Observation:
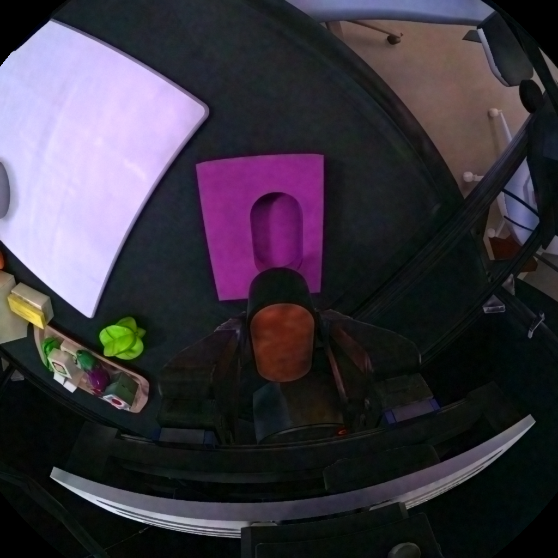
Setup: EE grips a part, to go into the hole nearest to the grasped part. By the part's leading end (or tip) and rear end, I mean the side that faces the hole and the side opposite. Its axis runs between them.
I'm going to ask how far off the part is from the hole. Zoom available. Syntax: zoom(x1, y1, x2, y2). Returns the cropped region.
zoom(130, 70, 410, 350)
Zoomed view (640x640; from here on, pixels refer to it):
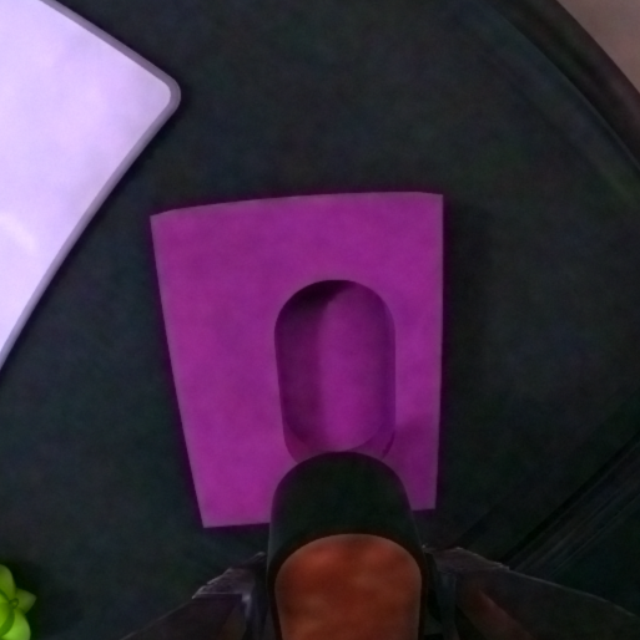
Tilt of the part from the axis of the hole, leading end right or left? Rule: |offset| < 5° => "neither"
neither
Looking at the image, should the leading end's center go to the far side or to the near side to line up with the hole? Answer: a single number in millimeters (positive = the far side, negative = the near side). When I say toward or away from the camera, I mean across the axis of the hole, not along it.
-34.2
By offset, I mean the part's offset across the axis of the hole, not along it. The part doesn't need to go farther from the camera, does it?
No, it doesn't.
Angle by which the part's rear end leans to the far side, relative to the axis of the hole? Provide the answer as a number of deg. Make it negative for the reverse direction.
0
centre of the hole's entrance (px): [337, 385]
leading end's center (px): [342, 553]
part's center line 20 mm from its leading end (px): [347, 600]
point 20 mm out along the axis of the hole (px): [342, 410]
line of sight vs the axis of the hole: 22°
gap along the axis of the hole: 43.0 mm
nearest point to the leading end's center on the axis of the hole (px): [350, 446]
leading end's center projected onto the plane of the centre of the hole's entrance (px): [332, 477]
